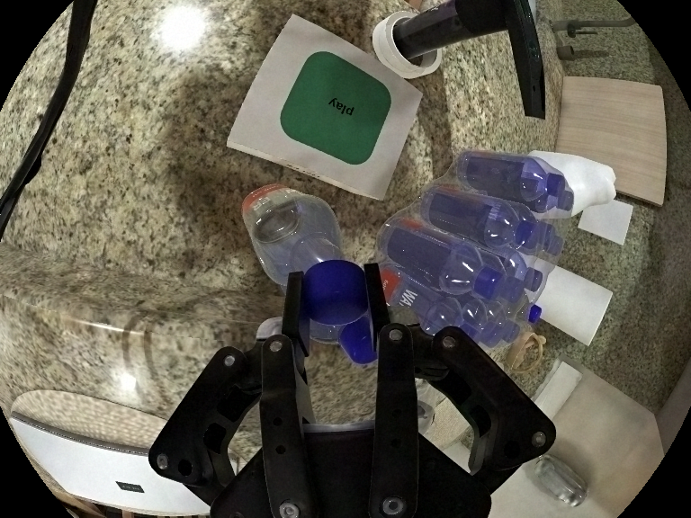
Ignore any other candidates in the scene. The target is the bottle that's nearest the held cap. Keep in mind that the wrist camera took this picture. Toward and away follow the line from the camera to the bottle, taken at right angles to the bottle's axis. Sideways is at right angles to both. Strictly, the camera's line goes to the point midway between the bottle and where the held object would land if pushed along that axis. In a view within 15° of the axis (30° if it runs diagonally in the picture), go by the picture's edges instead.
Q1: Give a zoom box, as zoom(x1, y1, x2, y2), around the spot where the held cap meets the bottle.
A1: zoom(270, 230, 380, 340)
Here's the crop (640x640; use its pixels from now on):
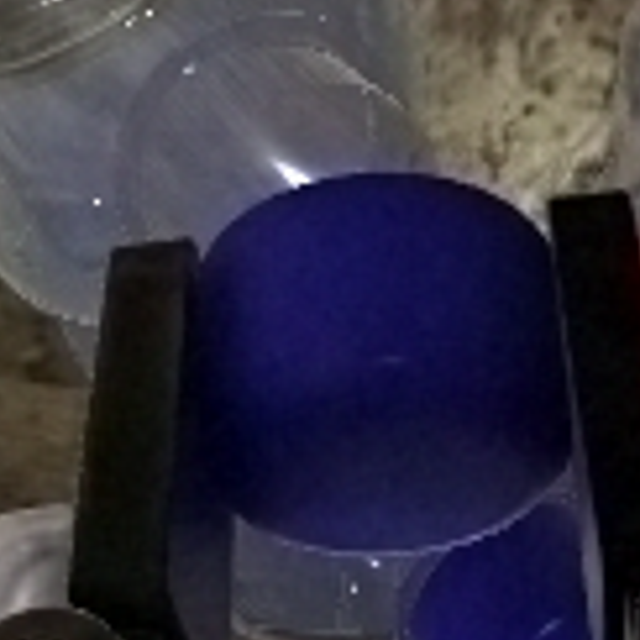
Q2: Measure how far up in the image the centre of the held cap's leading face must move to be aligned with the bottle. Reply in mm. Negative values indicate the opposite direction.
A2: 0.8
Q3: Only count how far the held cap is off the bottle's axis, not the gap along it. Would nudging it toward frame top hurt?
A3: No
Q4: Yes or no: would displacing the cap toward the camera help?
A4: Yes
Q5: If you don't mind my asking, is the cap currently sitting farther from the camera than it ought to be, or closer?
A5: farther
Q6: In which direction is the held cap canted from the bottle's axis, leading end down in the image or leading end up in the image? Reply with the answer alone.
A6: Up
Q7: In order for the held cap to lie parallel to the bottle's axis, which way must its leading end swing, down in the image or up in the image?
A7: Down
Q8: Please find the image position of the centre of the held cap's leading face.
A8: (376, 286)
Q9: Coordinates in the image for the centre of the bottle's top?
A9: (319, 217)
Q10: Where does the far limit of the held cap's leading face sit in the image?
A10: (473, 362)
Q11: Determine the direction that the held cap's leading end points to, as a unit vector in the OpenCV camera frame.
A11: [-0.08, -0.75, 0.65]
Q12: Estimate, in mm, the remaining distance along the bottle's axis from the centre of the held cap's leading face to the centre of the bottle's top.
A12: 11.4 mm
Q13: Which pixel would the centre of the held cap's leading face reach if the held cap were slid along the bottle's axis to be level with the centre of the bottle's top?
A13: (326, 236)
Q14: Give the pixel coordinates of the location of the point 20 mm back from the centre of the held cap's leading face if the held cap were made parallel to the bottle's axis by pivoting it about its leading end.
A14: (483, 392)
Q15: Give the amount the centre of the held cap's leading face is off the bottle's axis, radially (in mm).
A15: 2.2 mm
